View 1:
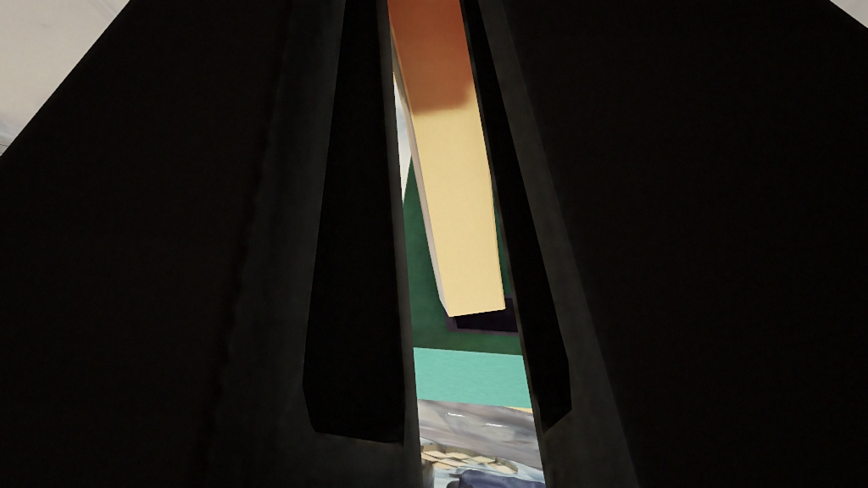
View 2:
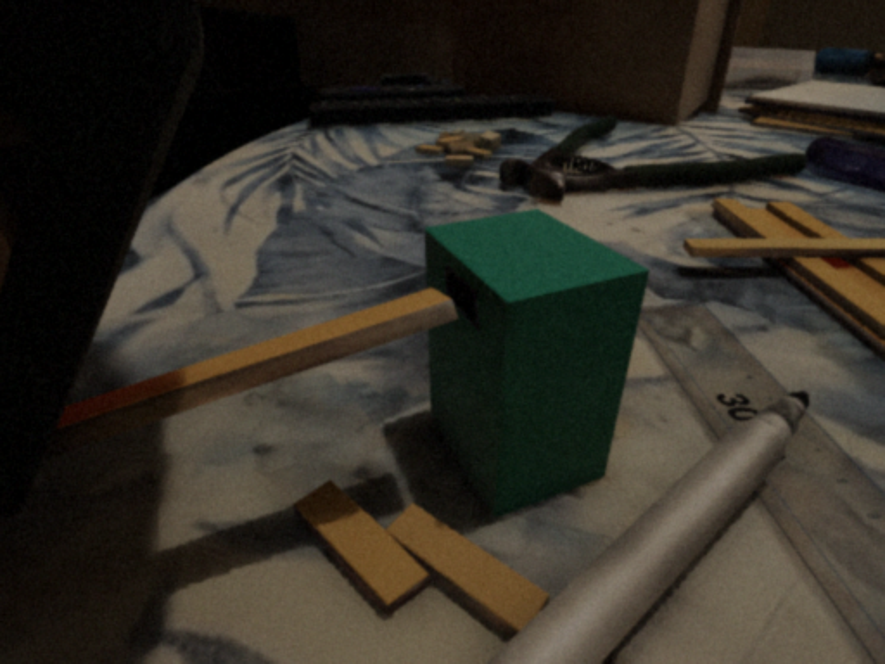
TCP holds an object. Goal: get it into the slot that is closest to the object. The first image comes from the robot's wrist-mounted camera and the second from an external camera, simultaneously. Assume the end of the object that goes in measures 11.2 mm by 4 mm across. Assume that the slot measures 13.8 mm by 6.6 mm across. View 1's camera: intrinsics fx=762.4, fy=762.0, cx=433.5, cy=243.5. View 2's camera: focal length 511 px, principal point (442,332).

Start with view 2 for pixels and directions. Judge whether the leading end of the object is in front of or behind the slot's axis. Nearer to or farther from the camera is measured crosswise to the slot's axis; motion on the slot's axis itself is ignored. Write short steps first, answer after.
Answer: View 2: leading end at (445,302), slot at (461,295)
View 1: leading end at (472,304), slot at (484,313)
Let g be the gap along the axis, d the offset away from view 2's camera, and s the offset downward in view 2
s ≈ 0.5 mm
In view 2 it looks 3.5 mm out along the axis: 0.93 g + 0.38 d = 3.5
In view 1 it looks -1.8 mm across the axis (right is positive): 0.96 d - 0.28 s = -1.8
Solving: g = 4.5 mm, d = -1.7 mm
Final answer: In front

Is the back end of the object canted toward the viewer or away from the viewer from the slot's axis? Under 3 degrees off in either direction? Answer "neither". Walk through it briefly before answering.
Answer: If it were straight, the object would be seen about 70° from end-on
It's seen about 72° from end-on
Its back end leans 72 - 70 = 2° away from the viewer, so its leading end points toward the viewer
Final answer: neither

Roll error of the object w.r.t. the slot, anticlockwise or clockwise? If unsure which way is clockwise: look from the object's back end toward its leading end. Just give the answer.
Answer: Anticlockwise

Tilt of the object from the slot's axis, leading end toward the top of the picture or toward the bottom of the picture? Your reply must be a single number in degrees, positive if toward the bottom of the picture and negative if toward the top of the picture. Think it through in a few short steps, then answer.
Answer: Leading end at (445,302)
50 mm back along its center line: (183,389)
If it were straight, that would be at (172,361)
The difference has a component of 29.7 px toward the bottom of the picture
At about 5.88 px/mm, that's 29.7 / 5.88 = 5.1 mm
Its back end leans asin(5.1 / 50) = 6° that way, so its leading end points toward the top of the picture
Final answer: -6

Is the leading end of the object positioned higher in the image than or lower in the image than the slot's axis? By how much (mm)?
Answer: 0.5 mm lower

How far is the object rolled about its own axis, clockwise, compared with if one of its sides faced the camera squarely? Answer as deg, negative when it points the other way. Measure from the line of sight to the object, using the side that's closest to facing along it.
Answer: 20

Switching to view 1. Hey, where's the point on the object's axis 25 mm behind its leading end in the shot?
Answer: (456,219)

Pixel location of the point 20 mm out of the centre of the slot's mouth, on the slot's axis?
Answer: (475,261)

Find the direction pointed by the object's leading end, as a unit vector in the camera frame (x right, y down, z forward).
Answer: [0.13, 0.57, 0.81]

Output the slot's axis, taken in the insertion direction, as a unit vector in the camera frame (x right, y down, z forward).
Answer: [0.13, 0.48, 0.87]

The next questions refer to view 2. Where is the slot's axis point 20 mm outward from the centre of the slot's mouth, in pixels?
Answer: (368,316)

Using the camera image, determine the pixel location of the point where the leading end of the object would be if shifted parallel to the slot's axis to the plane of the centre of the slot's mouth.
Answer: (465,297)

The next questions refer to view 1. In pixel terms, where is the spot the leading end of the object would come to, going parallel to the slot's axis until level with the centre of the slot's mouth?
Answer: (474,314)
